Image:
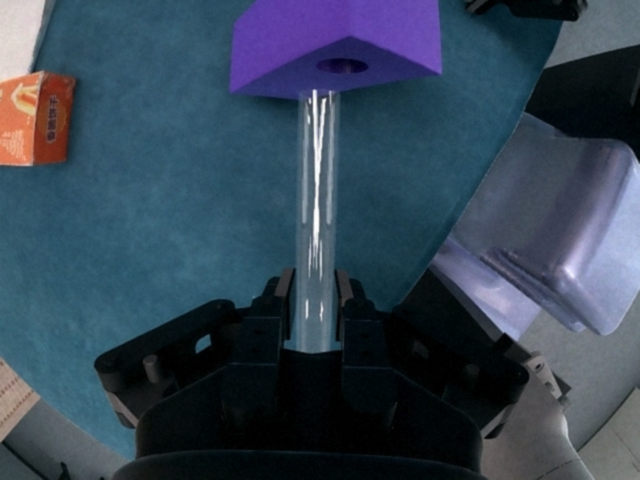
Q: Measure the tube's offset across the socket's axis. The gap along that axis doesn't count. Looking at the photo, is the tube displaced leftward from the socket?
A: Yes
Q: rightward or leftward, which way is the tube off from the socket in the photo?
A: leftward
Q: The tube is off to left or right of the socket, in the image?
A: Left
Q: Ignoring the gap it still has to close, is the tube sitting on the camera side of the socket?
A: No
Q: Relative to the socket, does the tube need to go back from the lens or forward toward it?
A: Forward toward the lens, 2.7 mm.
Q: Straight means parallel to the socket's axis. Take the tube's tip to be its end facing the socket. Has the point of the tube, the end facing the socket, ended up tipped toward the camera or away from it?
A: Away from it
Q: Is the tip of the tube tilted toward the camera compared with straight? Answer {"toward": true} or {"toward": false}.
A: {"toward": false}
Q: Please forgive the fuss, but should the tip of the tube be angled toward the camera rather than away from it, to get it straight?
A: Yes
